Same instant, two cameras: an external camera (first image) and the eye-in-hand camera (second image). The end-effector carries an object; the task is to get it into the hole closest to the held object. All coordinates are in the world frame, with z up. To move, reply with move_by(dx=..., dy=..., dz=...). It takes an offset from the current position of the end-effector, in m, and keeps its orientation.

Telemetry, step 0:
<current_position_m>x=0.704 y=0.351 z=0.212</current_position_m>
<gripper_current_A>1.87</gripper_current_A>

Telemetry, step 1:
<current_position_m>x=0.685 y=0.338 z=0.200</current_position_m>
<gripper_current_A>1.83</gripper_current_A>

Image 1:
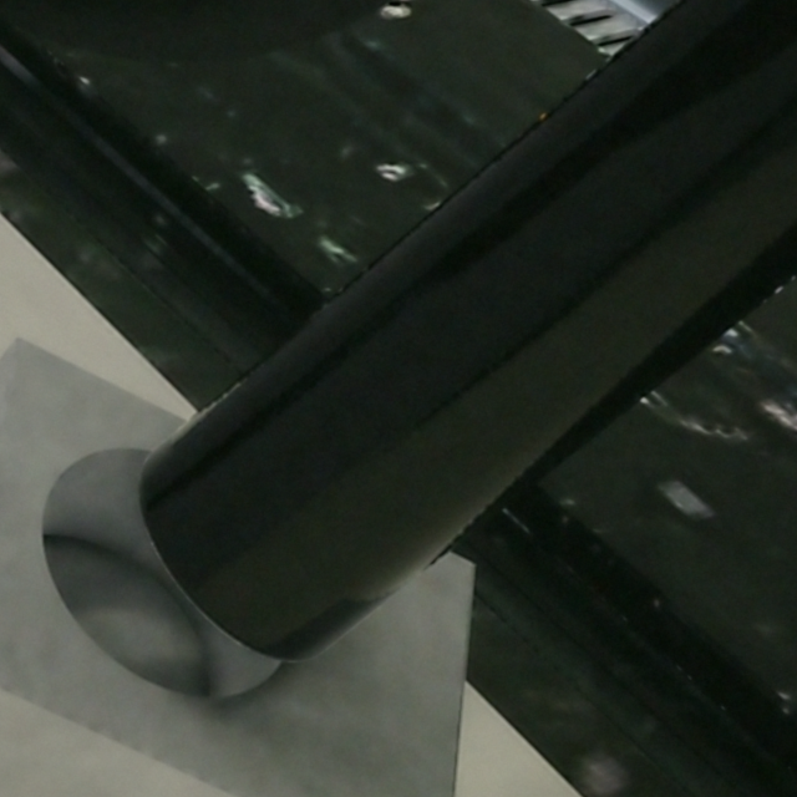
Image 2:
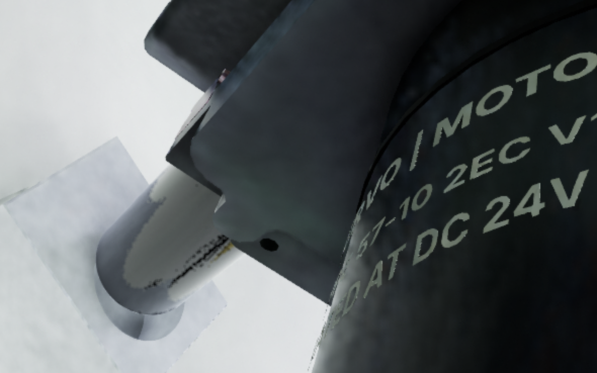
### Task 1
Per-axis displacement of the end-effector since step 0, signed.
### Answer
x=-0.019 y=-0.013 z=-0.012

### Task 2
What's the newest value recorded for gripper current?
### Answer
1.83 A
